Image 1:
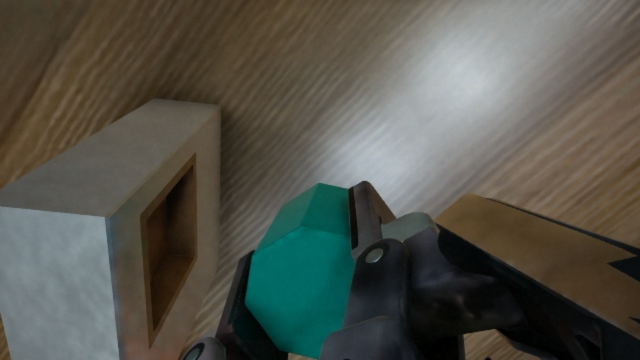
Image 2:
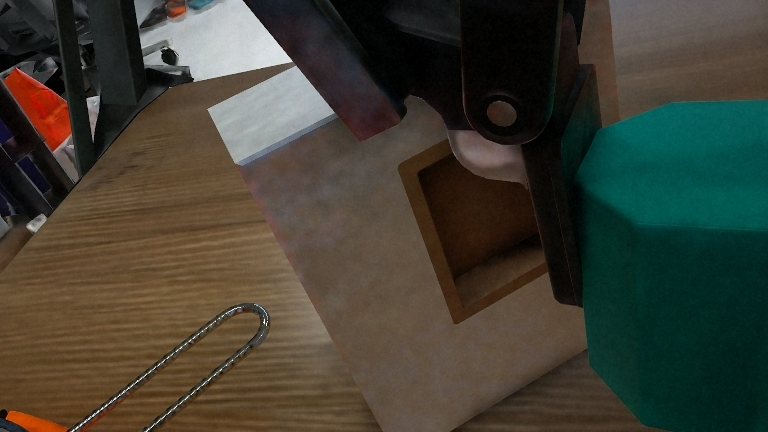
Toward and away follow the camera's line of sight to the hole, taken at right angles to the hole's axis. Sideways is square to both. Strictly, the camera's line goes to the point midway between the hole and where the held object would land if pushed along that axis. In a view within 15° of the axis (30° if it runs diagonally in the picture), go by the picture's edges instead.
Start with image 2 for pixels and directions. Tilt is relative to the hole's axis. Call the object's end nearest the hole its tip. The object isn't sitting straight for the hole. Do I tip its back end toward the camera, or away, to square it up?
Away

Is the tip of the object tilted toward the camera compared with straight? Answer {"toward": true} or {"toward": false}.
{"toward": false}

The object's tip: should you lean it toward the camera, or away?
toward

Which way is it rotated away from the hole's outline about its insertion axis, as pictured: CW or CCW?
CW

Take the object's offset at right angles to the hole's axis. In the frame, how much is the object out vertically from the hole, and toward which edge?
13.7 mm, toward the top edge

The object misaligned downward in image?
No

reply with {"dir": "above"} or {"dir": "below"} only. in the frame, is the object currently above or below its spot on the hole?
{"dir": "above"}
